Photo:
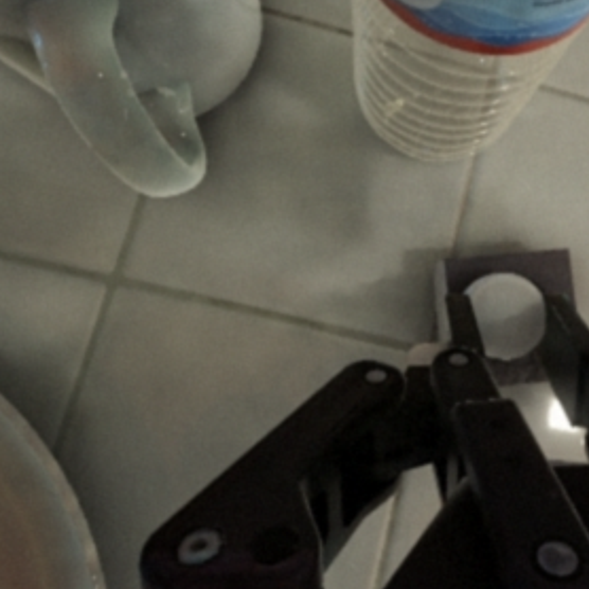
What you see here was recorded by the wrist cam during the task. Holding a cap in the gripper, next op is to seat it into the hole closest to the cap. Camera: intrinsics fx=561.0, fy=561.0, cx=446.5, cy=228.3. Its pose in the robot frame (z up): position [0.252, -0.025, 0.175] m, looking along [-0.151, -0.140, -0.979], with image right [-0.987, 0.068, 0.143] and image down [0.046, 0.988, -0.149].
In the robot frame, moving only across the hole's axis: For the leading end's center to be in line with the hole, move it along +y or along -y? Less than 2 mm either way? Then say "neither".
neither
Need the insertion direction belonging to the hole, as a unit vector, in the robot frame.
[0.00, 0.00, -1.00]
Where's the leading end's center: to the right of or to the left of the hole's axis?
left
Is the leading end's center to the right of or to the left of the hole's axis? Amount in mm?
5.0 mm left
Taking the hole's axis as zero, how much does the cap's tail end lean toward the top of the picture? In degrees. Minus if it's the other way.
0
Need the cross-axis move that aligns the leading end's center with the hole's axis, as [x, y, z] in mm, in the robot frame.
[-5.0, 0.3, 0.0]
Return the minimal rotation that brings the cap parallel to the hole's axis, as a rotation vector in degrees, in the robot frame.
[0, -2, 0]
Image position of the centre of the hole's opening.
(511, 315)
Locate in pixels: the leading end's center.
(498, 315)
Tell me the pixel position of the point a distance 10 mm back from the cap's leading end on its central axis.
(504, 315)
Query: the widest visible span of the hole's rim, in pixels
85
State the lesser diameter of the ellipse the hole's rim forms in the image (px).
81
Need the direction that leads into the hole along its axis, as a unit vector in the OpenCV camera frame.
[-0.14, 0.15, 0.98]
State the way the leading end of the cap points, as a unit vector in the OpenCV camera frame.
[-0.11, 0.14, 0.98]
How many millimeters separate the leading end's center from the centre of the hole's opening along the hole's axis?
Hard to tell when looking along the axis: about 0 to 14 mm. A look from the side would help.
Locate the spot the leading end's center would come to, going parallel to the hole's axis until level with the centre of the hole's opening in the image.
(496, 315)
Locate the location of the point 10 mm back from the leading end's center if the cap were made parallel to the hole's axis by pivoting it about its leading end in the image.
(505, 315)
